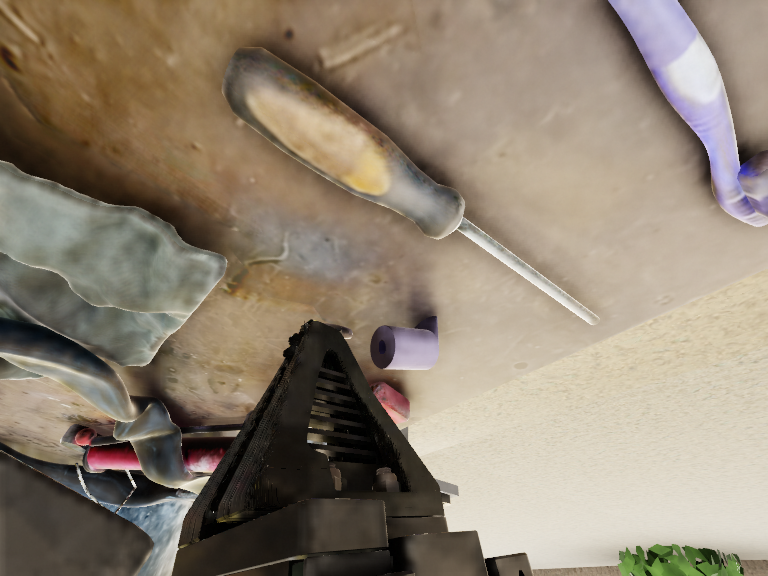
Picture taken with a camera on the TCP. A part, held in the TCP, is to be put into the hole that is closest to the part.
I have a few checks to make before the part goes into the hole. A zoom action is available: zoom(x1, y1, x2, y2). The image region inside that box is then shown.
zoom(310, 300, 410, 400)
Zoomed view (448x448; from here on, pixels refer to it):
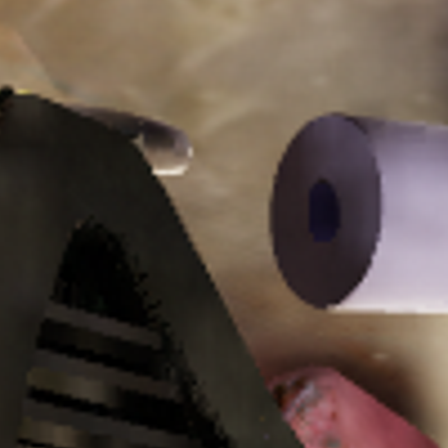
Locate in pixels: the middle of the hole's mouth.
(323,210)
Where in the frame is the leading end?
(185,149)
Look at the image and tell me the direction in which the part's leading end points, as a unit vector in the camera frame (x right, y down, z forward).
[0.71, 0.16, 0.69]
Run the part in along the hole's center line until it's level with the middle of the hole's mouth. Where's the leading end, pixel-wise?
(319,161)
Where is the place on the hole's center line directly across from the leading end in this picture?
(187,201)
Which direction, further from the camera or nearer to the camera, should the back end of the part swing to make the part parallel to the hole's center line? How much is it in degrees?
8 degrees further
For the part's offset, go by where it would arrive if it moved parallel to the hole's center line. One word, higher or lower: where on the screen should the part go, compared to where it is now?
lower
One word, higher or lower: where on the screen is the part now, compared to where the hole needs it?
higher
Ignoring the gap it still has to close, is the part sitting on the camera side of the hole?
No
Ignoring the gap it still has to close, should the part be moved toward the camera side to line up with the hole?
Yes
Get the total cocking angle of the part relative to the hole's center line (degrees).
8
